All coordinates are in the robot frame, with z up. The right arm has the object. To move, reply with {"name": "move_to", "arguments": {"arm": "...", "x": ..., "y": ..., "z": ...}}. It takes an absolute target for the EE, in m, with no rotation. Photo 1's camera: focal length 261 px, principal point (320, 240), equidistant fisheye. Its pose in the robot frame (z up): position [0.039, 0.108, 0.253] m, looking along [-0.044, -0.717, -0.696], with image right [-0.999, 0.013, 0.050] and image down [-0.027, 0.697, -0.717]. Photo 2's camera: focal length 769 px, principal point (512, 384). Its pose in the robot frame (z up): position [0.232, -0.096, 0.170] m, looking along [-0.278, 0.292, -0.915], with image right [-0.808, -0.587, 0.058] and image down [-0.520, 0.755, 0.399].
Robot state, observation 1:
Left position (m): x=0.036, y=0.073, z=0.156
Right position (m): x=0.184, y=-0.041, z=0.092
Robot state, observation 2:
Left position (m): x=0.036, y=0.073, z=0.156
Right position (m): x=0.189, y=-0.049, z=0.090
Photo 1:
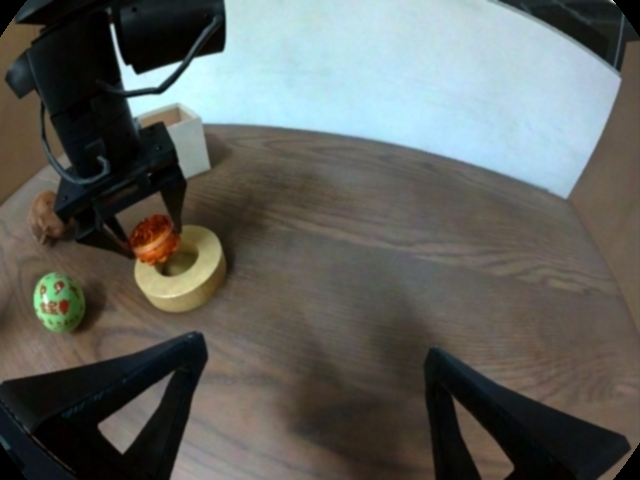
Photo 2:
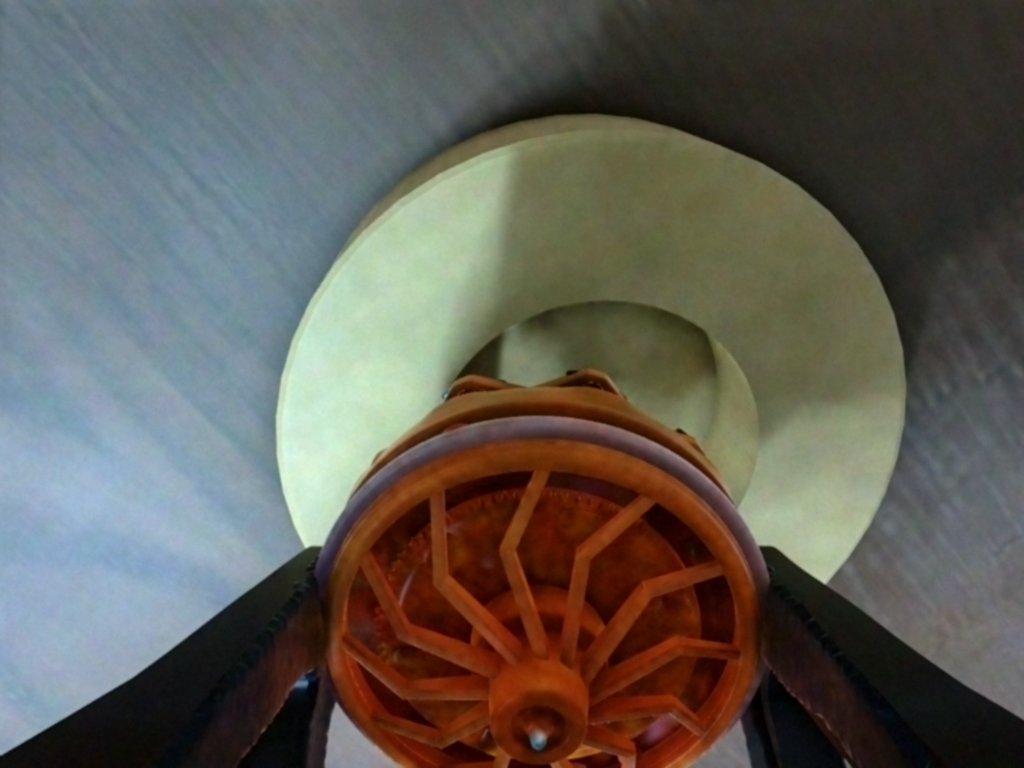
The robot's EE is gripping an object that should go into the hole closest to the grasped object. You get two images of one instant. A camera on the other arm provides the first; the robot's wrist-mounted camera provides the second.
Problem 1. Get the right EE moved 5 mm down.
{"name": "move_to", "arguments": {"arm": "right", "x": 0.189, "y": -0.049, "z": 0.085}}
